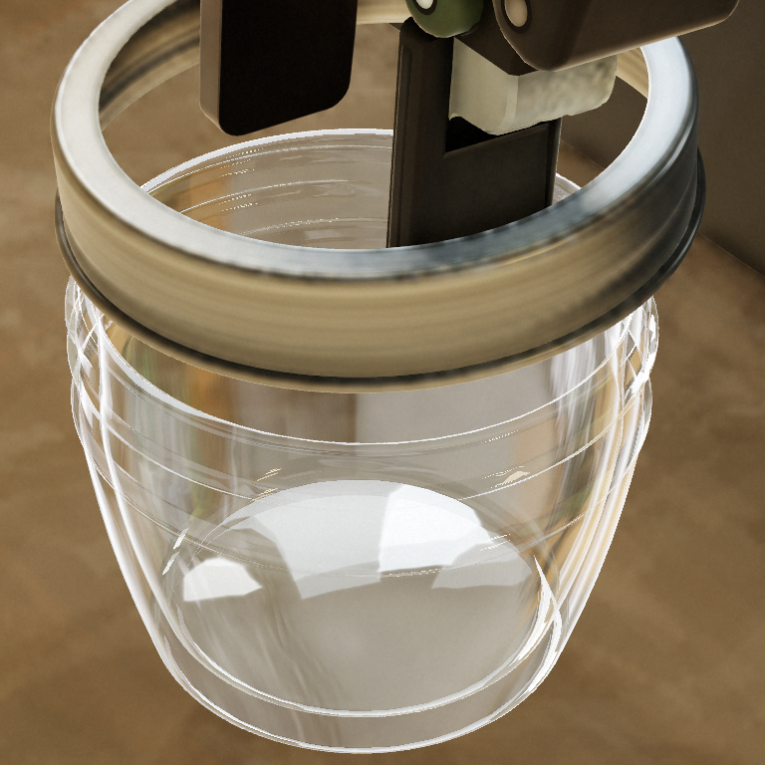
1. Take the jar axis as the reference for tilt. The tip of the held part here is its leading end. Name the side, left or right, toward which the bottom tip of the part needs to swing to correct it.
left

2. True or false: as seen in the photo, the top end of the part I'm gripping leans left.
True

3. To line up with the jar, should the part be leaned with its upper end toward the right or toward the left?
Its upper end should be leaned toward the right.

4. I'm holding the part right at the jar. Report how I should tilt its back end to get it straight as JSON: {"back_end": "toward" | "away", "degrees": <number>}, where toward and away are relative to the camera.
{"back_end": "away", "degrees": 3}

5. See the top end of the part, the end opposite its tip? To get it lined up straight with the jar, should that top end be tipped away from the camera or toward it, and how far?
Away from the camera, 3 degrees.

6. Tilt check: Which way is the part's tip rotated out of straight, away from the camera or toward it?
The tip is rotated 3° away from the camera.

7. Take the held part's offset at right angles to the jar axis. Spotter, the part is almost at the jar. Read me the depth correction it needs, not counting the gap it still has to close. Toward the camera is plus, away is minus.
-11 mm

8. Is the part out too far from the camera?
No

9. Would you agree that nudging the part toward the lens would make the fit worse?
Yes

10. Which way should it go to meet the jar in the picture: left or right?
Left

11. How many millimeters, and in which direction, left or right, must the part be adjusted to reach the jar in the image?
2 mm, left

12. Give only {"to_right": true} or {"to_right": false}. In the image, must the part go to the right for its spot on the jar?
{"to_right": false}
